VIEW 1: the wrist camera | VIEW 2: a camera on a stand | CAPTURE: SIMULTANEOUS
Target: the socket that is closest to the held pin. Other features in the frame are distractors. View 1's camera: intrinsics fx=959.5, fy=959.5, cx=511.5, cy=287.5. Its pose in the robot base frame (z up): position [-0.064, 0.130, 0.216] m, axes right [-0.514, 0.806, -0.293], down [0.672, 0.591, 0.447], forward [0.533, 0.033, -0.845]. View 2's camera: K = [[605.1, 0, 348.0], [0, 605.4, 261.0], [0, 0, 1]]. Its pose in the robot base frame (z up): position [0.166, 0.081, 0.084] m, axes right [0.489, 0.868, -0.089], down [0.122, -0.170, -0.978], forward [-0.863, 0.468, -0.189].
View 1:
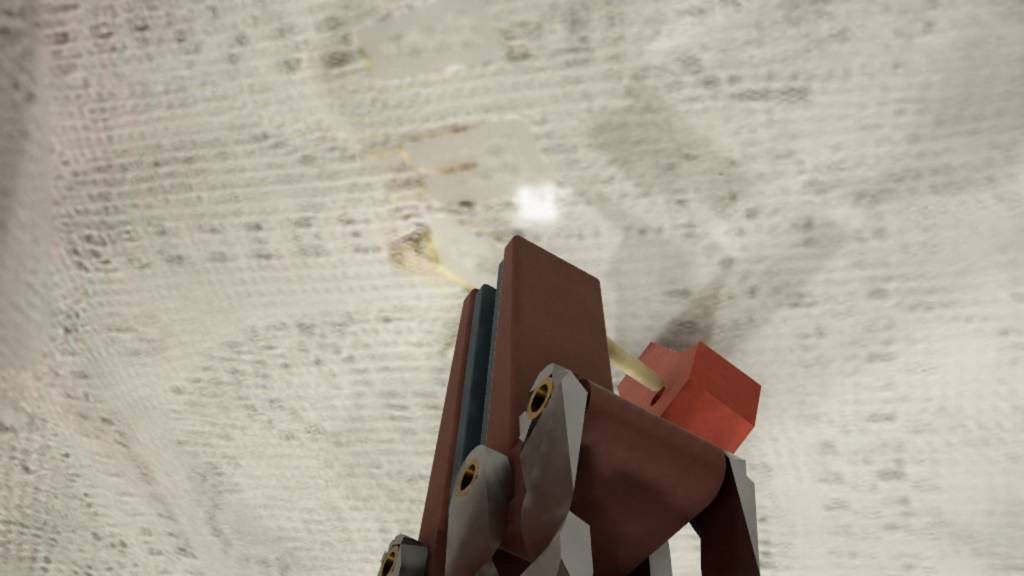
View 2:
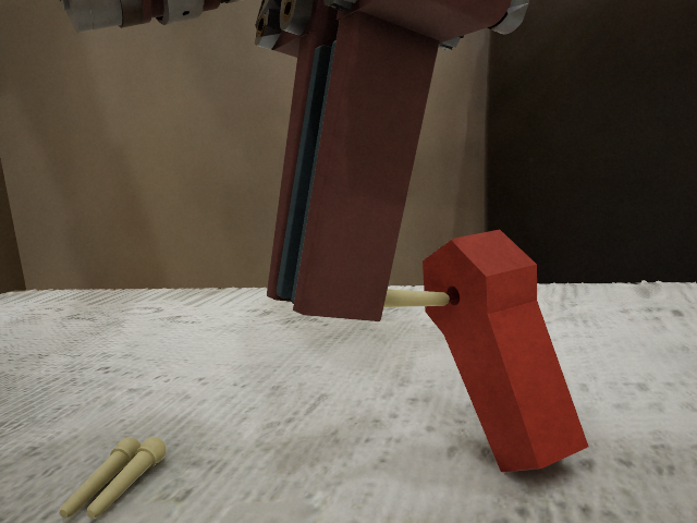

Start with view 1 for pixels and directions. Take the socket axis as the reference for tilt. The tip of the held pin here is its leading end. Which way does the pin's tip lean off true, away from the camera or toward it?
Away
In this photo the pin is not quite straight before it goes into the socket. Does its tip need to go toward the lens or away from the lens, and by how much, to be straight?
Toward the lens, 12.8°
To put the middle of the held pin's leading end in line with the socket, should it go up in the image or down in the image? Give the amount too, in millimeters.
2.0 mm down
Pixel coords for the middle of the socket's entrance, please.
(657, 396)
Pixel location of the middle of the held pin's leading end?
(660, 386)
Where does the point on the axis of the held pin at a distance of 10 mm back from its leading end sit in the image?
(624, 361)
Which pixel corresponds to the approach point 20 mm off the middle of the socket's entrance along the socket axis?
(582, 341)
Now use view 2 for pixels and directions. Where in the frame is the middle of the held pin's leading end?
(446, 299)
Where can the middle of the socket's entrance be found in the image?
(453, 295)
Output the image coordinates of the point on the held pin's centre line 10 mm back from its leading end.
(413, 298)
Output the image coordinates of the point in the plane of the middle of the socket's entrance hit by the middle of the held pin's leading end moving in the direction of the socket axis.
(449, 298)
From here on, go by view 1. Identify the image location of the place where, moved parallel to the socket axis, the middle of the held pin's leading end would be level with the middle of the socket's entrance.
(663, 388)
